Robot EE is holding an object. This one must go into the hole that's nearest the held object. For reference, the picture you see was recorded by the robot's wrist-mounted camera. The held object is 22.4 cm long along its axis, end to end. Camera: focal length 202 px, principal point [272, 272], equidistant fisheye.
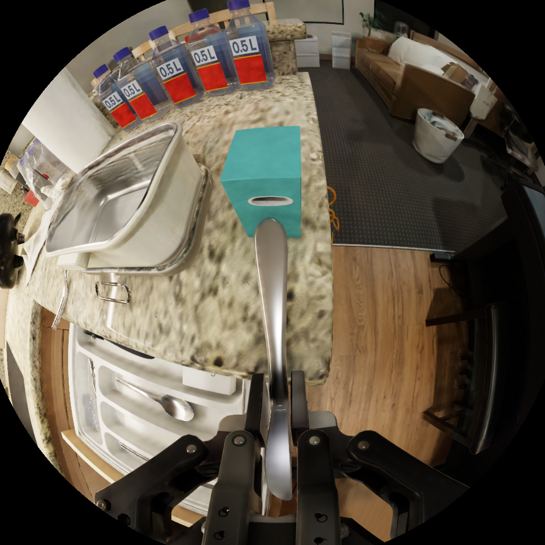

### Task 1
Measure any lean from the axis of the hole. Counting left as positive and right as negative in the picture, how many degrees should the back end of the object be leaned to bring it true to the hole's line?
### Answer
7°
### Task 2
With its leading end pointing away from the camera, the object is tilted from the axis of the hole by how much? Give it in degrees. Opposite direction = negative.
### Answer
-9
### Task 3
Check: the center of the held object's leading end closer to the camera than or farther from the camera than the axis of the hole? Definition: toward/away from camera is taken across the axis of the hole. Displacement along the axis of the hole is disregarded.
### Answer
farther
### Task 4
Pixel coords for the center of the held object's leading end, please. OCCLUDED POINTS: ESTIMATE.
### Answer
[269, 217]
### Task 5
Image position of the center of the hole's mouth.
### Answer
[270, 201]
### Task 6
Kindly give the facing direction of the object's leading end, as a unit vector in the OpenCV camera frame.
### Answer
[-0.05, -0.99, 0.12]
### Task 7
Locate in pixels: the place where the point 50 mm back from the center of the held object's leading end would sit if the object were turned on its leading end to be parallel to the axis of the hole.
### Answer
[261, 304]
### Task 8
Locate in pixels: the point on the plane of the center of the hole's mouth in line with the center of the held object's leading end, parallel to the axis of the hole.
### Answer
[269, 209]
